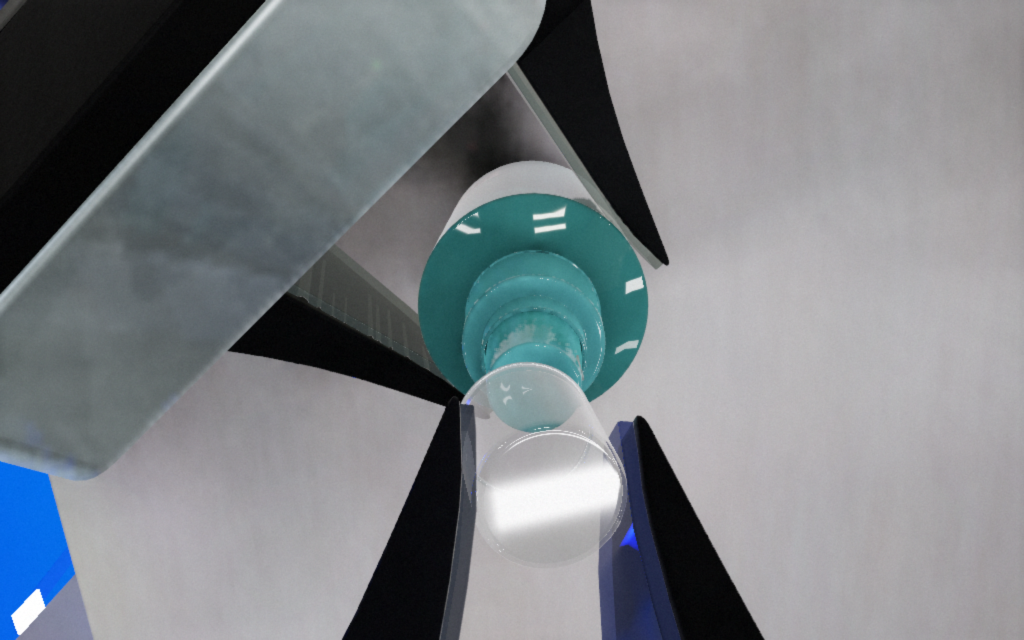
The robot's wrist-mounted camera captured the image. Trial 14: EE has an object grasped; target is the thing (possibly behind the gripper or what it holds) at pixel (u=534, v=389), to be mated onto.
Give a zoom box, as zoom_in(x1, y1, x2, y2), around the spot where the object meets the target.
zoom_in(400, 290, 690, 580)
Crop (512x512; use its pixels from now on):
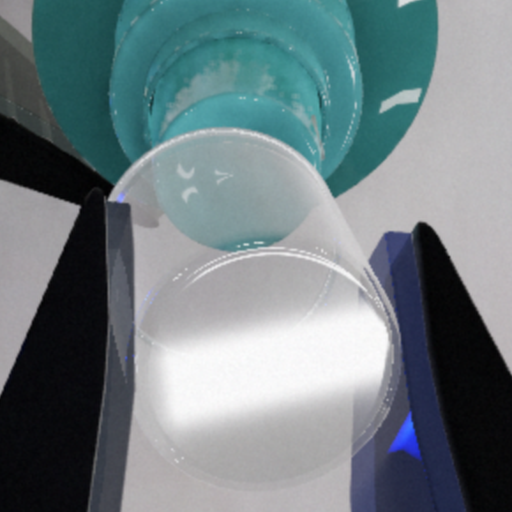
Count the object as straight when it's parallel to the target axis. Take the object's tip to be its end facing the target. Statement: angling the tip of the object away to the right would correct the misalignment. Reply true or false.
true
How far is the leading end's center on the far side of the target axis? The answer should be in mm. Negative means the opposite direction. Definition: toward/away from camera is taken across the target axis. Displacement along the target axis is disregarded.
4.6
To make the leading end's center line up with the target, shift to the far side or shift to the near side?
Near side
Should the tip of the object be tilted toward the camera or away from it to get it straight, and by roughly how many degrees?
Toward the camera, 3°
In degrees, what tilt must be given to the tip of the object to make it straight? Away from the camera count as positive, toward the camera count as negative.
-3°
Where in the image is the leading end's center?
(219, 245)
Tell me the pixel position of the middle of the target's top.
(236, 176)
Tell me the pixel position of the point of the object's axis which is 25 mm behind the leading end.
(266, 367)
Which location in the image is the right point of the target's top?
(323, 178)
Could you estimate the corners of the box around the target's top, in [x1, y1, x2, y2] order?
[152, 95, 322, 254]
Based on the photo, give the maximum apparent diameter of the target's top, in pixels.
170 px
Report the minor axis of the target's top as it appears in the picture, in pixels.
159 px
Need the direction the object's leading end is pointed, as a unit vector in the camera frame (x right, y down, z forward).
[-0.11, -0.22, 0.97]
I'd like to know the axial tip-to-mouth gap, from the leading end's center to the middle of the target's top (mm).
4.4 mm
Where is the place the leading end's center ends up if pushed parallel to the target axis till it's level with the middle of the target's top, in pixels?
(220, 226)
